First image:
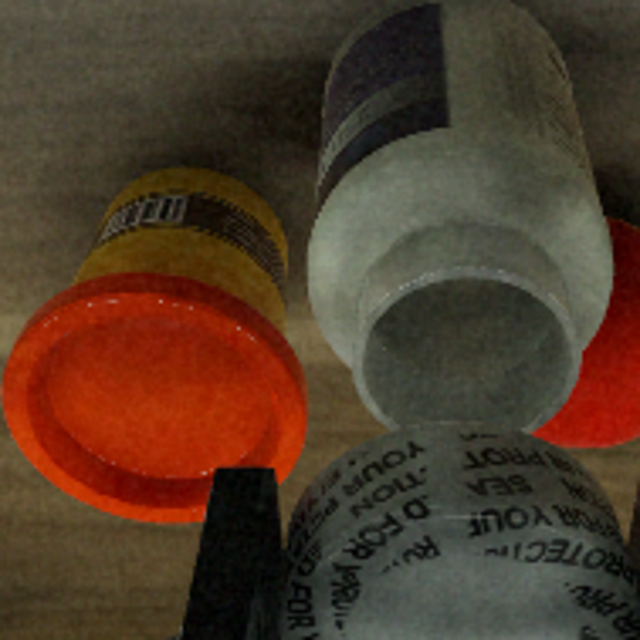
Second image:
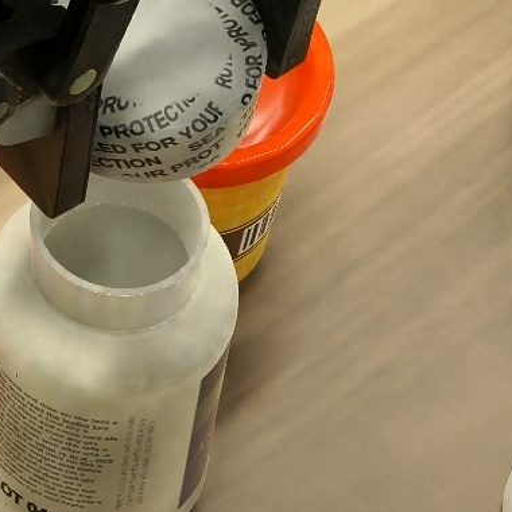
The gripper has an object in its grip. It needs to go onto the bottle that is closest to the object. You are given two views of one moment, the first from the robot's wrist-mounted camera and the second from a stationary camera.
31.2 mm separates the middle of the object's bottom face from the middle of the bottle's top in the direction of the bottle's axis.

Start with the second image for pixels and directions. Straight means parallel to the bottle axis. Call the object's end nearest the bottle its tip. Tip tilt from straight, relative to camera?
2° away from the camera.
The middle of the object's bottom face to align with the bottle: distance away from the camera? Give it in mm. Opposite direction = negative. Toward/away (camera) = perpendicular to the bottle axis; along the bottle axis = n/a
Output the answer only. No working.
-4.0
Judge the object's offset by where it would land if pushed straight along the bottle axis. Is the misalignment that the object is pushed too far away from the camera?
Yes
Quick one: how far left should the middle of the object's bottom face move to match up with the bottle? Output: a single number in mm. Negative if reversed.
0.6
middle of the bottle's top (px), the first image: (466, 365)
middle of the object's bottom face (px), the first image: (449, 537)
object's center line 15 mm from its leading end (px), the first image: (456, 632)
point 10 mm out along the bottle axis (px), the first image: (469, 411)
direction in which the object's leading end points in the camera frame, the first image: [-0.03, -0.64, 0.76]
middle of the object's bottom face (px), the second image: (140, 94)
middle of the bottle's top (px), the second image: (120, 220)
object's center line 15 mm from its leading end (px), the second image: (147, 40)
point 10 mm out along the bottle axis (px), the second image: (124, 187)
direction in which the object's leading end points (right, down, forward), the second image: [-0.14, 0.52, 0.84]
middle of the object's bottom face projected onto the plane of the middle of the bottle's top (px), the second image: (126, 202)
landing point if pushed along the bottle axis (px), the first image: (441, 378)
